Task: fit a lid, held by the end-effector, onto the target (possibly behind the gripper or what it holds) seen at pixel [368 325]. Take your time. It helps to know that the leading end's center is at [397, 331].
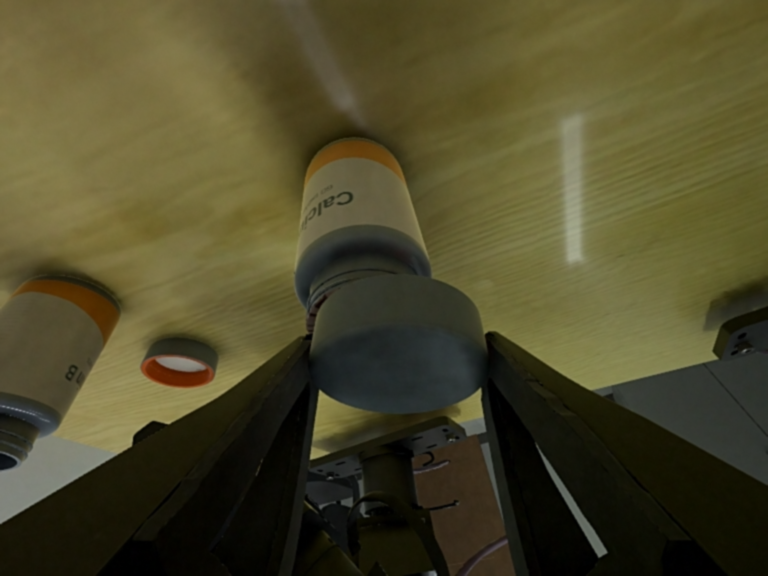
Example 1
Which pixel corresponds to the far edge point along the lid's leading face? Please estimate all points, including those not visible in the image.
[400, 371]

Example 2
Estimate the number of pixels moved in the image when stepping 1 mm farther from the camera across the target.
1.8

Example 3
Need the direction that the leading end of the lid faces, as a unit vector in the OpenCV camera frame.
[0.02, -0.73, 0.68]

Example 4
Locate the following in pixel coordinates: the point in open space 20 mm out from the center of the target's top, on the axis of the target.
[374, 381]

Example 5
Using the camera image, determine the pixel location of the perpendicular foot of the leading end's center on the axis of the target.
[370, 341]

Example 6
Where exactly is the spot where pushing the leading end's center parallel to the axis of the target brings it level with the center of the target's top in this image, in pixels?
[395, 316]

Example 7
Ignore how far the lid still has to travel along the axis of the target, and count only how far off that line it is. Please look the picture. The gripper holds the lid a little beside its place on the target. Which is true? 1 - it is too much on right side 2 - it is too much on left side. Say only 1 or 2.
1

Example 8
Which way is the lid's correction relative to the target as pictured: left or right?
Left

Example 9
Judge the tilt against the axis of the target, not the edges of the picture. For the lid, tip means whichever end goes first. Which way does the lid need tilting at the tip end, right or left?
Left

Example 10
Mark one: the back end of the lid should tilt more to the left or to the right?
right

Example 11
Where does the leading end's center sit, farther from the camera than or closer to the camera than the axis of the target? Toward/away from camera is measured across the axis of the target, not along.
closer

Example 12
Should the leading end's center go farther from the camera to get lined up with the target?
yes
